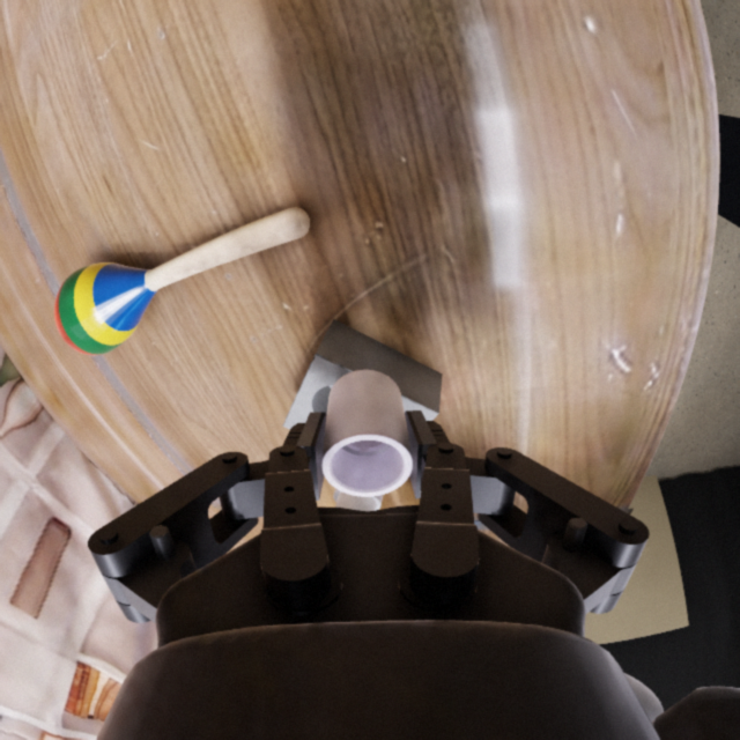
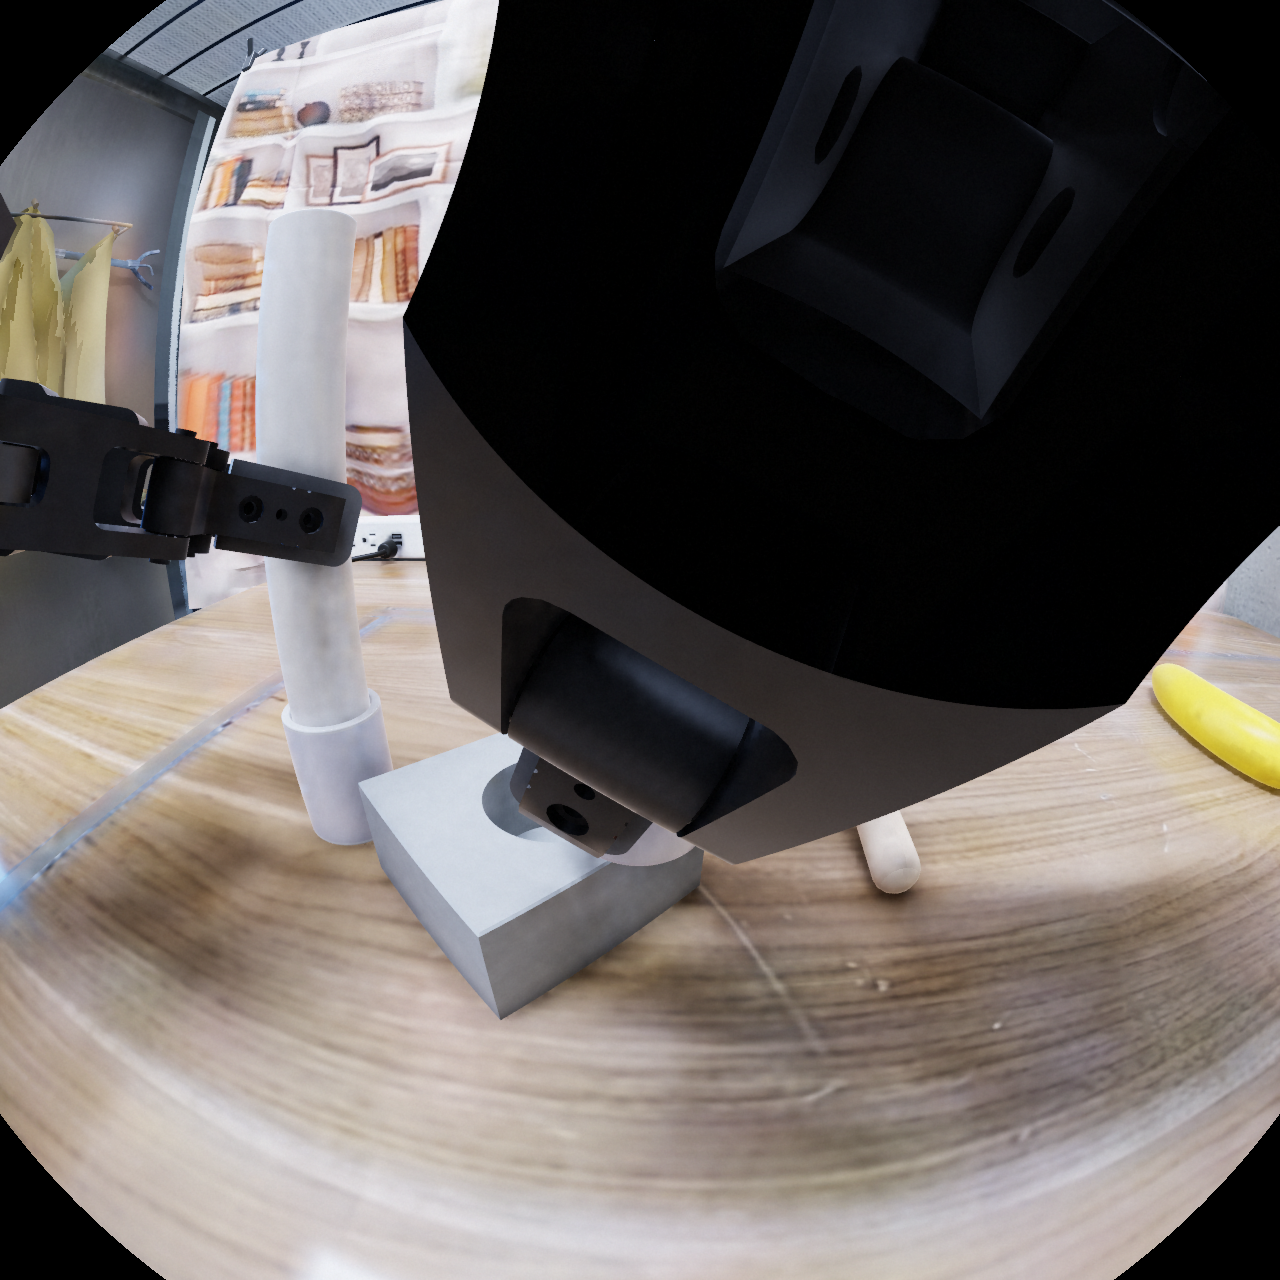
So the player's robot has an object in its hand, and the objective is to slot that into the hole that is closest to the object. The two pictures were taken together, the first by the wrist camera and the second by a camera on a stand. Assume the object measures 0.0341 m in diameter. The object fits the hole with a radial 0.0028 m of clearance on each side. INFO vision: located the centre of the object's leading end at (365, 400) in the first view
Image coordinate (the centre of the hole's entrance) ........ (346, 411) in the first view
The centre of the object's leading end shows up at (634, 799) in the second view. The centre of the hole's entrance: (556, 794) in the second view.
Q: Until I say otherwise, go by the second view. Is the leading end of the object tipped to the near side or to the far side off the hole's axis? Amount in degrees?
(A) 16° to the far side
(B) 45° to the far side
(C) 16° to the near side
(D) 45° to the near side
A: A

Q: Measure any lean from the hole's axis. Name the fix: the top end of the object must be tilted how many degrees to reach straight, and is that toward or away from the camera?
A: 16 degrees away from the camera

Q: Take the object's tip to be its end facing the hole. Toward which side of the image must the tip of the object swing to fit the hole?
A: Right

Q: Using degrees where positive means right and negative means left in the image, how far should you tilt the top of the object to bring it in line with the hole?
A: -3°

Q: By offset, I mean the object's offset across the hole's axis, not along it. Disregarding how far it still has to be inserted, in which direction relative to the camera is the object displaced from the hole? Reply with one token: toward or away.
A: toward

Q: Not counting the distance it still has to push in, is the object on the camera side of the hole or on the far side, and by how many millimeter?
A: On the camera side, 24.2 mm.
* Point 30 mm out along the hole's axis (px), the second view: (551, 691)
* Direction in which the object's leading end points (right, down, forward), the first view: [-0.03, -0.51, 0.86]
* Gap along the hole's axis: 0.0156 m

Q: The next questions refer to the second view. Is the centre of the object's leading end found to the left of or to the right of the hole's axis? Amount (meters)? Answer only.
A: Right, 0.0182 m

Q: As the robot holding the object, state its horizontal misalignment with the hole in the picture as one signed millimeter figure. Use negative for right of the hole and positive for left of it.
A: -18.2 mm
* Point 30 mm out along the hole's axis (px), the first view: (331, 454)
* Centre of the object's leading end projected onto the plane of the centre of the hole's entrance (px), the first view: (371, 378)
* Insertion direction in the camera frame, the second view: [-0.03, 0.94, 0.33]
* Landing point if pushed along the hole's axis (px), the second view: (632, 853)

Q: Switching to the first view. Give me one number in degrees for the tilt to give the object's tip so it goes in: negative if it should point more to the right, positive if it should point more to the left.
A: -10°
